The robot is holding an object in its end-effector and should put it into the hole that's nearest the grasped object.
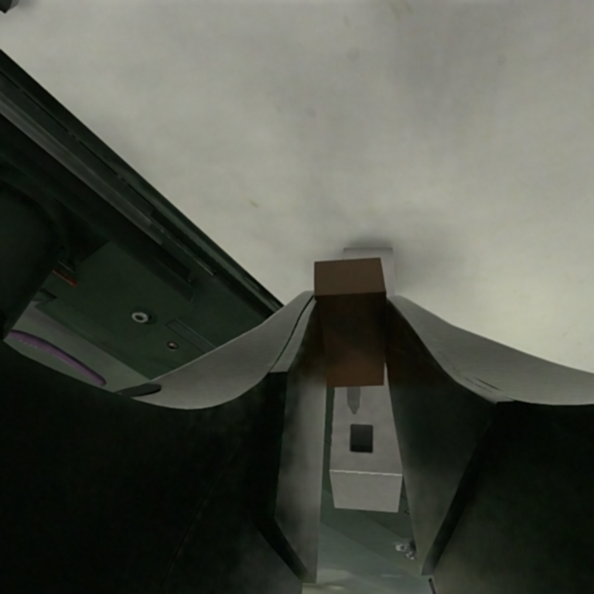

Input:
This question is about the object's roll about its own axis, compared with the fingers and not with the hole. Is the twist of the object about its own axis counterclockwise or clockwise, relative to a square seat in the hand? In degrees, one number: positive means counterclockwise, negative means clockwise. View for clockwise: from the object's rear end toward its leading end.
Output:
1

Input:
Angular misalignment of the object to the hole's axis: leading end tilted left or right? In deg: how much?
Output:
0 deg

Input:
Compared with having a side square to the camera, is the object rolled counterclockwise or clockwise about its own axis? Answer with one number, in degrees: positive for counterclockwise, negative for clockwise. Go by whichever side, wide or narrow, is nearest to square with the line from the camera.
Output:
1

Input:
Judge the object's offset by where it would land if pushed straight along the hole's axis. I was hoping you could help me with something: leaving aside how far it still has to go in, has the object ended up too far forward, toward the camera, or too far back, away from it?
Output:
forward

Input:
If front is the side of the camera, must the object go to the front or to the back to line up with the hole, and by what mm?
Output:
To the back, 6 mm.

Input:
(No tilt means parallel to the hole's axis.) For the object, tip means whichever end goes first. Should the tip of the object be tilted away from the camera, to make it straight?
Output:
Yes

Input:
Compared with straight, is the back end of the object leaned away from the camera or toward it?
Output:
Away from the camera

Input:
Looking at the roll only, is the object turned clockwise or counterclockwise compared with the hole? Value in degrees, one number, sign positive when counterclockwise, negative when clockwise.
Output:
5

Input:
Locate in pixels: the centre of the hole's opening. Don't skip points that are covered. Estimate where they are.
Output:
(361, 438)

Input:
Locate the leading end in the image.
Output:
(354, 409)

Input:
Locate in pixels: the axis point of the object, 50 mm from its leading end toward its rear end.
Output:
(348, 289)

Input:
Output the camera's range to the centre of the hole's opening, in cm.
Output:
18.3 cm

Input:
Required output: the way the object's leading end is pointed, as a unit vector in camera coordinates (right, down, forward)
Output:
[0.11, 0.75, 0.66]

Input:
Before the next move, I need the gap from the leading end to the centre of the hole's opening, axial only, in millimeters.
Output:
31 mm

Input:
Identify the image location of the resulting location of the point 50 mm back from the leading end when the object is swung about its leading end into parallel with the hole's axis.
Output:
(349, 303)

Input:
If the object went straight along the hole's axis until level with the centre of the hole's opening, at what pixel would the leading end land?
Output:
(356, 453)
